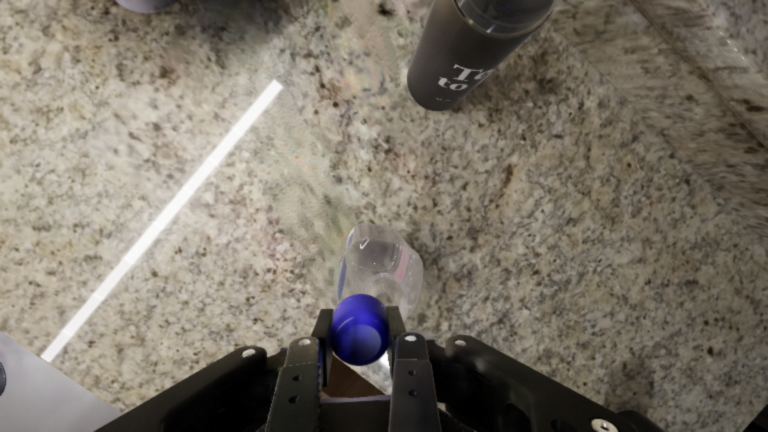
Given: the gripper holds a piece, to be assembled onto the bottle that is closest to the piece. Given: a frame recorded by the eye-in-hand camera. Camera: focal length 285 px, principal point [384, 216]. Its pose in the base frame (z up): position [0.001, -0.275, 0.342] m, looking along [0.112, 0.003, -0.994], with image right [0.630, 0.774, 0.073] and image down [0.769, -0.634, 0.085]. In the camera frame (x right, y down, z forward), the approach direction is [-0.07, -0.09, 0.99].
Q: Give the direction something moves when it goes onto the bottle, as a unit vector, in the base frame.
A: [0.00, 0.00, -1.00]

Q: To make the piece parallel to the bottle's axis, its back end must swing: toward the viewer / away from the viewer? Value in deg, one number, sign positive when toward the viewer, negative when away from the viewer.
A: 5

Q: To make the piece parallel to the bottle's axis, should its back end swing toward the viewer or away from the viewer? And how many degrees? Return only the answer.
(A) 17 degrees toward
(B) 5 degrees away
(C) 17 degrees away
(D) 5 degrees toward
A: D

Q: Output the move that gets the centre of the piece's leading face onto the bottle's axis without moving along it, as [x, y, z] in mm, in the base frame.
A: [10.4, 11.9, 0.0]

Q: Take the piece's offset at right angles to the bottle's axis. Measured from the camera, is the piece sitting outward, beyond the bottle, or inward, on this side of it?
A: Inward

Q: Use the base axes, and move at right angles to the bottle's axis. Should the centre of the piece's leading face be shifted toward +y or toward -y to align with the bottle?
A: +y

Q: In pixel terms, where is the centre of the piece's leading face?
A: [360, 319]

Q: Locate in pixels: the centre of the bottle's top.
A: [387, 309]

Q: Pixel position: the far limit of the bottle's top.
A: [389, 330]

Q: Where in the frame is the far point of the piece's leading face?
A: [363, 345]

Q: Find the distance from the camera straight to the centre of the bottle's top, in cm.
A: 17.9 cm

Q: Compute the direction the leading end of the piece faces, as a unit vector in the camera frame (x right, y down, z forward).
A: [-0.08, -0.18, 0.98]

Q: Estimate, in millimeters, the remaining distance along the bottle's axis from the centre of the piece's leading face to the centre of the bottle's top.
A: 13.8 mm

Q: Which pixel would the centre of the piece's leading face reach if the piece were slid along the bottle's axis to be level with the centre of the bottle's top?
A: [360, 309]
